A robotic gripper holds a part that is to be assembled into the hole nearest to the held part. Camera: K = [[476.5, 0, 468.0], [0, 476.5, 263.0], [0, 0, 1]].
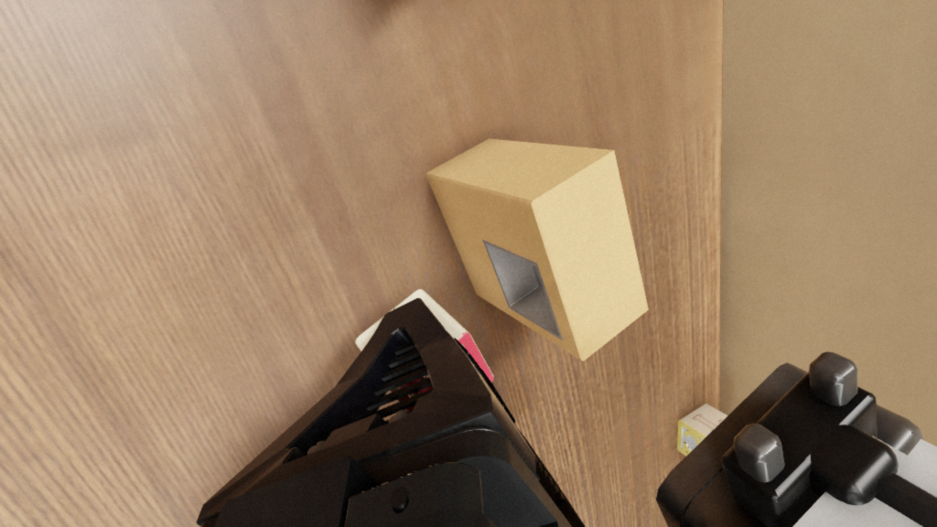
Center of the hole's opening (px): (521, 288)
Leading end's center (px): (458, 332)
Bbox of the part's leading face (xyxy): [420, 286, 495, 379]
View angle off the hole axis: 68 deg
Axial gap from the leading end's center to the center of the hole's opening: 30 mm
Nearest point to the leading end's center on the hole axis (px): (457, 332)
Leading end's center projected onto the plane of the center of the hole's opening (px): (521, 288)
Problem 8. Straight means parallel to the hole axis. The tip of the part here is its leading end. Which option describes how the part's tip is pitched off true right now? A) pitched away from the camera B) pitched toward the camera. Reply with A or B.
B
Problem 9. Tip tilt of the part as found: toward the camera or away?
As found, the tip is tilted 5° toward the camera.
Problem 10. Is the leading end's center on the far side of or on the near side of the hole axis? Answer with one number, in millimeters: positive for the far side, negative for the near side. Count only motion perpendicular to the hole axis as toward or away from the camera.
0
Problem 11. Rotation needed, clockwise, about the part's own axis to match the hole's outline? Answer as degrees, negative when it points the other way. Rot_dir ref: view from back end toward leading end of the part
-12
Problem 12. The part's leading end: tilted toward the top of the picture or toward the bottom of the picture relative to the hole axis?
Up
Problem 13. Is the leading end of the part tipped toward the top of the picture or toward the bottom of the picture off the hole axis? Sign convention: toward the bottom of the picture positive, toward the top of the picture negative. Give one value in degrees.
-5
